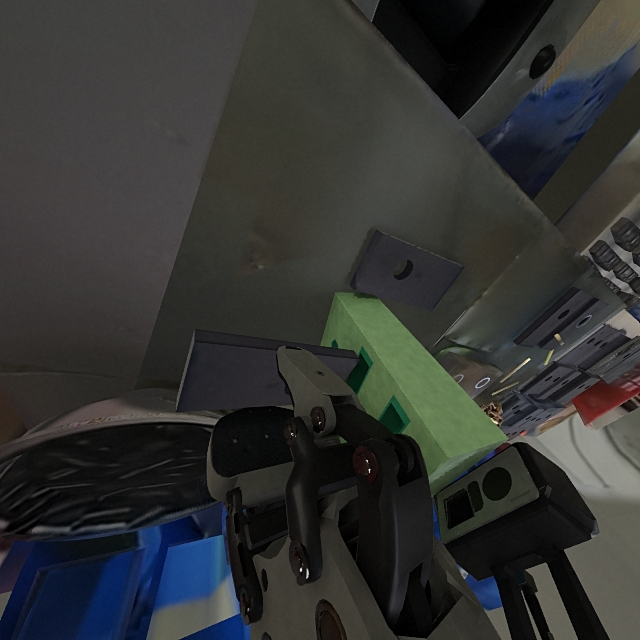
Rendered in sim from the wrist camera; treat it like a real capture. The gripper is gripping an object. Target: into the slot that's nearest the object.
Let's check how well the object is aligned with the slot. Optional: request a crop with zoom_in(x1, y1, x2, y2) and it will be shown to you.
zoom_in(130, 240, 430, 540)
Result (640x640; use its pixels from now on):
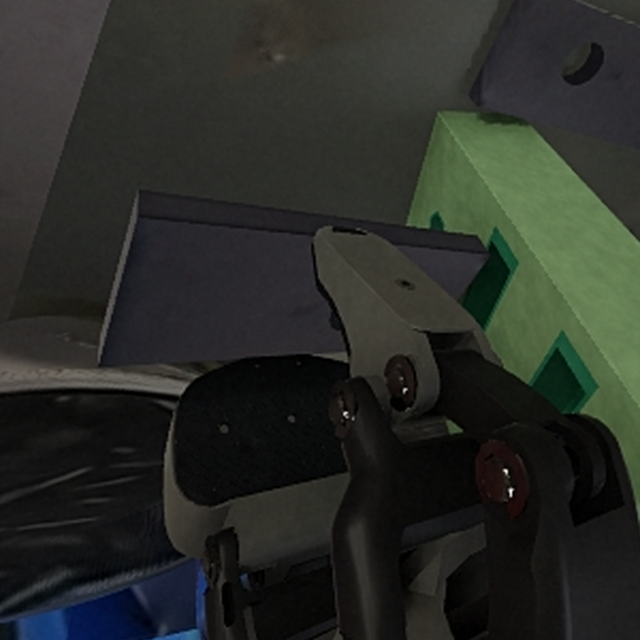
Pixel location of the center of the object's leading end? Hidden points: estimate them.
(449, 293)
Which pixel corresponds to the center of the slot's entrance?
(476, 309)
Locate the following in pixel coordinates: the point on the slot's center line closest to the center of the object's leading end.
(456, 311)
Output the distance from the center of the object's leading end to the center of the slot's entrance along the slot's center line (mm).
7.9
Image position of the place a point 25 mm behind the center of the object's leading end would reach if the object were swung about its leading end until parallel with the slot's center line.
(382, 301)
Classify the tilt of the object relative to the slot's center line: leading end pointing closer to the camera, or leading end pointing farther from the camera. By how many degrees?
15 deg farther
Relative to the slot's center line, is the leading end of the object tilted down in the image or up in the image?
down
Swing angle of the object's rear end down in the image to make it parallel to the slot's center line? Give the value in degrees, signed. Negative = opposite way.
5
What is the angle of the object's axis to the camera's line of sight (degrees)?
50
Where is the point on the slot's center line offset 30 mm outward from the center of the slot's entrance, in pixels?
(396, 320)
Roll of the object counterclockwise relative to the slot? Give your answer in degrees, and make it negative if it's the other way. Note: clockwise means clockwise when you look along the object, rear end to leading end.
0
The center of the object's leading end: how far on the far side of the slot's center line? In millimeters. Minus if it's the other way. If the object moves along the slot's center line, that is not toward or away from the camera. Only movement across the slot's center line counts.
3.7
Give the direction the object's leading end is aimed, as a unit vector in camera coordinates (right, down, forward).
[0.82, 0.14, 0.56]
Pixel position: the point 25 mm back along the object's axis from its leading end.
(390, 293)
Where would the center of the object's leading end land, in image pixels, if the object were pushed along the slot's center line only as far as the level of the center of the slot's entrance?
(469, 291)
